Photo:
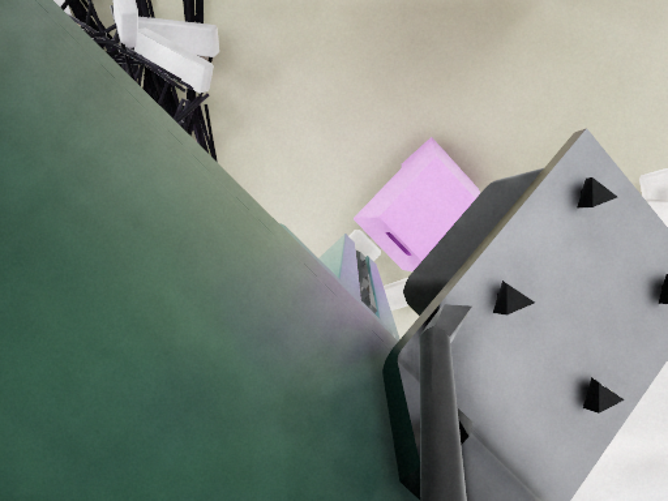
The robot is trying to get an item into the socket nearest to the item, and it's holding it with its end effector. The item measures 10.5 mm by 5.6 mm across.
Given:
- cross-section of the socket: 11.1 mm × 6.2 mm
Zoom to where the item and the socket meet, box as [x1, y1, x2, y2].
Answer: [300, 160, 440, 300]
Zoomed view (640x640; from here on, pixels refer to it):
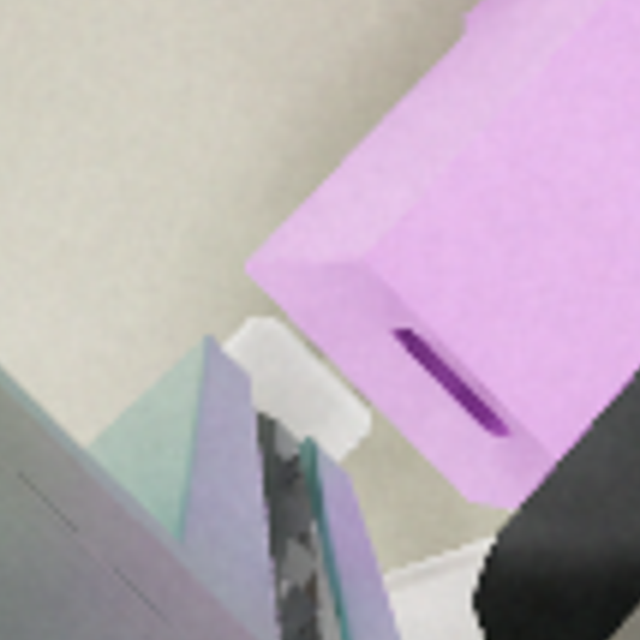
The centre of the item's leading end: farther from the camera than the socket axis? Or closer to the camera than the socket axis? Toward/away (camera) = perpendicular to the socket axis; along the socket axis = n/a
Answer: Closer
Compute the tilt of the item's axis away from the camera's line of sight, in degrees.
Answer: 84
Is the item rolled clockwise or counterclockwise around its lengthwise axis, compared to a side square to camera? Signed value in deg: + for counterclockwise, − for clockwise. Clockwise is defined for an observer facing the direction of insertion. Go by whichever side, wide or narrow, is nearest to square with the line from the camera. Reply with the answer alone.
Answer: -10
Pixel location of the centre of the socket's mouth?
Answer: [452, 383]
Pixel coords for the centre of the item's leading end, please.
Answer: [317, 365]
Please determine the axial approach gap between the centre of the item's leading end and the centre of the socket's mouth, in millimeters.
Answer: 8
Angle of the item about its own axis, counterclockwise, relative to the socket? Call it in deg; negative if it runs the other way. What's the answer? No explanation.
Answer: 2
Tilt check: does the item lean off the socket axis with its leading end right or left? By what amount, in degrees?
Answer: 0°
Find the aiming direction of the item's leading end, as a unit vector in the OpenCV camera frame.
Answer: [0.69, -0.72, 0.05]
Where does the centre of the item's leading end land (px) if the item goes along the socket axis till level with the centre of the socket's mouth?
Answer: [394, 285]
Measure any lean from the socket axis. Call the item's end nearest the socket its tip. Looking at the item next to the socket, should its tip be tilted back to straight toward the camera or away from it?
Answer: Its tip should be tilted back away from the camera.
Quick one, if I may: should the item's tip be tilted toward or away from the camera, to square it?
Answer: Away
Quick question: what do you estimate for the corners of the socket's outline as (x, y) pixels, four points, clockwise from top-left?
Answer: [386, 329], [413, 329], [519, 438], [488, 435]
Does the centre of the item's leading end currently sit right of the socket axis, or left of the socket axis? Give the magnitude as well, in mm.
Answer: 8 mm left
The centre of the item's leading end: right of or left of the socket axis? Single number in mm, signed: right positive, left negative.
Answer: -8
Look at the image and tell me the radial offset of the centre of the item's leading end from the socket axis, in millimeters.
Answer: 13
